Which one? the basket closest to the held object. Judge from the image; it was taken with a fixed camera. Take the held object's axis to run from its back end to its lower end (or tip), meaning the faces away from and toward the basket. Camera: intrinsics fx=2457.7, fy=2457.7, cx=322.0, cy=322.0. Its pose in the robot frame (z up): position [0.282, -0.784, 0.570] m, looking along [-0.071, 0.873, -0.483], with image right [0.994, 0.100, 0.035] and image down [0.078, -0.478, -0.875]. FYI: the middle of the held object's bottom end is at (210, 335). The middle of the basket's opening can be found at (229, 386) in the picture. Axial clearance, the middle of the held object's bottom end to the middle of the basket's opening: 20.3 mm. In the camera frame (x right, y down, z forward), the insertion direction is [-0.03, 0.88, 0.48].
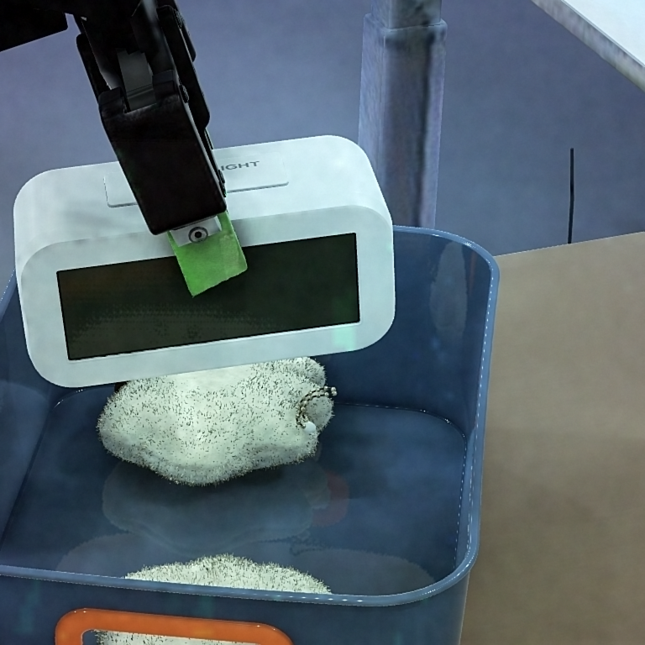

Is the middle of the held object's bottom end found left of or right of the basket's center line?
left
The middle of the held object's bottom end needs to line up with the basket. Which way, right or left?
right
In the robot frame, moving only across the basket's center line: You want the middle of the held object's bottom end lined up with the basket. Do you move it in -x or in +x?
+x
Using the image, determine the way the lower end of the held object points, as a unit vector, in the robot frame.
[0.07, 0.15, -0.99]
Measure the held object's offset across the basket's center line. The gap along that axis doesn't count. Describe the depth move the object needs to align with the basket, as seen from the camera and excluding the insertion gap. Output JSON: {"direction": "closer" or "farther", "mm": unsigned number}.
{"direction": "closer", "mm": 3.8}
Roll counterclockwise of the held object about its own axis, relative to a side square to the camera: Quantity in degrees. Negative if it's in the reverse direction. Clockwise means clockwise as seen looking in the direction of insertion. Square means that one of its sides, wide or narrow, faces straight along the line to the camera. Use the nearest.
4
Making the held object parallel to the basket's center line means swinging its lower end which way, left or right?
left
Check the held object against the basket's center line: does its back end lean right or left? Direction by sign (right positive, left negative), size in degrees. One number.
-5
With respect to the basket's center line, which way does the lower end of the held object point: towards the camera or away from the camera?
away
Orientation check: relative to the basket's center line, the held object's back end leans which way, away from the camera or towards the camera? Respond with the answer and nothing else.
towards
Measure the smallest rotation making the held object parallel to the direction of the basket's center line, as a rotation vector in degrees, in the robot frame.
[-9, 4, 0]
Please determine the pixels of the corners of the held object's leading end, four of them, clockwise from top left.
(56, 320), (349, 281), (369, 351), (64, 392)
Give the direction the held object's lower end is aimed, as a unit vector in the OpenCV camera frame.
[0.05, 0.80, 0.60]
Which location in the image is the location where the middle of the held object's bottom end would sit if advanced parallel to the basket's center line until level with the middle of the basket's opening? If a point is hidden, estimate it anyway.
(209, 381)
